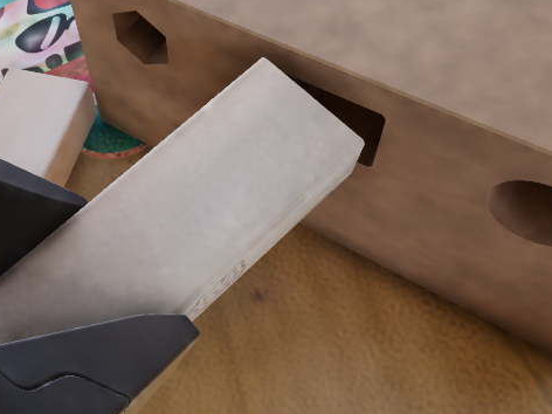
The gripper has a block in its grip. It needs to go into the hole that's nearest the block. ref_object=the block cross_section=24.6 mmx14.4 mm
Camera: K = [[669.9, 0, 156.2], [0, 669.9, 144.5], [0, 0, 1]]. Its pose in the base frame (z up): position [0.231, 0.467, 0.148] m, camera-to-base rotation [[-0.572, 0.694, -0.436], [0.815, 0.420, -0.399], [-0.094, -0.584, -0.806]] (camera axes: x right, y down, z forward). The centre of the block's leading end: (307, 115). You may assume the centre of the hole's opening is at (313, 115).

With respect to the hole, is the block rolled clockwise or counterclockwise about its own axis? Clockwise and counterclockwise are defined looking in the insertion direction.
clockwise
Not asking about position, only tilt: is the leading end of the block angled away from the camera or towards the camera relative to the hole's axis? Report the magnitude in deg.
10° towards
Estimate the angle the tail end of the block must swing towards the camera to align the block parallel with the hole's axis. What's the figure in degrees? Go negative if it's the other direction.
10
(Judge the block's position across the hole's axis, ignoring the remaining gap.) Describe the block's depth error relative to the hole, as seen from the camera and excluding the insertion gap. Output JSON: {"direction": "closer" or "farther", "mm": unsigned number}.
{"direction": "closer", "mm": 5.1}
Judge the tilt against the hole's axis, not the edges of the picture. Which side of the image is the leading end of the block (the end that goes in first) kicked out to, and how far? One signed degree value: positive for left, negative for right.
-12°
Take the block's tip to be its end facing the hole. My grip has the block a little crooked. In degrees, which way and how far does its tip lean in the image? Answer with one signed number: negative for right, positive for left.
-12°
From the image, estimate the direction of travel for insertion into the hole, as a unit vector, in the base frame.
[-1.00, 0.00, 0.00]
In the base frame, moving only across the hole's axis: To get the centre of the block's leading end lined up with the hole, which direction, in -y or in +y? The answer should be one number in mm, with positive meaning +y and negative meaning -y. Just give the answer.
-0.6
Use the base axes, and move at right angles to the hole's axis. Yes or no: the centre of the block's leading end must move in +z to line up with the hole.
no
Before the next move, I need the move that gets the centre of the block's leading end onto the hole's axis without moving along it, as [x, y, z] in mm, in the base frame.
[0.0, -0.6, -5.2]
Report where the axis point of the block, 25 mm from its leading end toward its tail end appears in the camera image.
(210, 201)
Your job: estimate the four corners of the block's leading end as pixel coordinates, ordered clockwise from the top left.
(262, 54), (366, 141), (351, 174), (258, 93)
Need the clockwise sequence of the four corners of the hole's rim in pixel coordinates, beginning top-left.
(254, 60), (386, 116), (371, 168), (252, 114)
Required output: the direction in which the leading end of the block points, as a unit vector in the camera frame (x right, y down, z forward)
[0.75, -0.63, 0.23]
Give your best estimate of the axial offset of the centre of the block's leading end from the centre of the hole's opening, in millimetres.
4.4
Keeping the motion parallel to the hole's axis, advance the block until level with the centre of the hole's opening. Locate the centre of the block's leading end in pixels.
(318, 99)
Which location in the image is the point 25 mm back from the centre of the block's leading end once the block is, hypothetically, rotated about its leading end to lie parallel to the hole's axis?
(238, 214)
